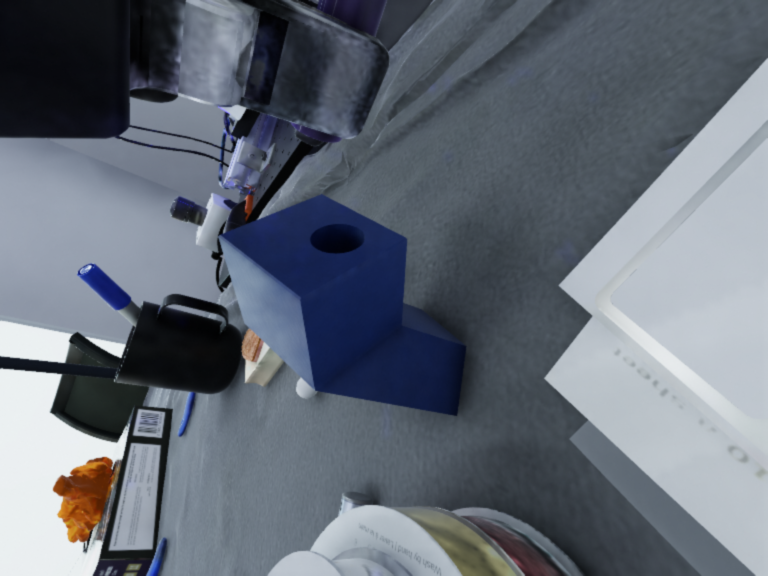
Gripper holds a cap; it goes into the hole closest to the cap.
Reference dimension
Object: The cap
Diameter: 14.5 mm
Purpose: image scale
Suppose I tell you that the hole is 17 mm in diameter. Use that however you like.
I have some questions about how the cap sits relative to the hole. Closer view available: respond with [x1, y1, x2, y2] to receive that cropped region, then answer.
[60, 0, 500, 440]
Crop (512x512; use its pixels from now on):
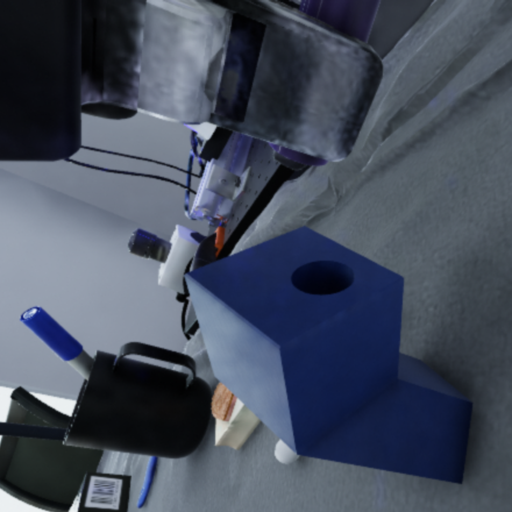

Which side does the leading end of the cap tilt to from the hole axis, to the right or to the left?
left

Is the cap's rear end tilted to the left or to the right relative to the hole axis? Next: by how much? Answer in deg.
right, 21°

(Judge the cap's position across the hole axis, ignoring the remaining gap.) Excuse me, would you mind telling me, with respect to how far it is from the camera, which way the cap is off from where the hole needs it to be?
Too far from the camera

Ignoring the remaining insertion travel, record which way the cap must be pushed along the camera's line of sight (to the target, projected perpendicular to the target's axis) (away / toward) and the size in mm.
Toward, 5.9 mm

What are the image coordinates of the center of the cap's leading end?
(298, 150)

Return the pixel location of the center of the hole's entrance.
(323, 276)

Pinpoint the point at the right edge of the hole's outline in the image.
(354, 274)

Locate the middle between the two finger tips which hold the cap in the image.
(343, 90)

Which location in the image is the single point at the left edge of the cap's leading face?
(266, 140)

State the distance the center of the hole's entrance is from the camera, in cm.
12.2 cm

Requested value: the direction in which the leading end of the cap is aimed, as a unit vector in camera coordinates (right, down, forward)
[-0.38, 0.72, 0.59]

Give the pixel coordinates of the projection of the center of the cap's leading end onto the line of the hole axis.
(314, 159)

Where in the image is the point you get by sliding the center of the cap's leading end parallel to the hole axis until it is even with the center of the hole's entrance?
(308, 266)
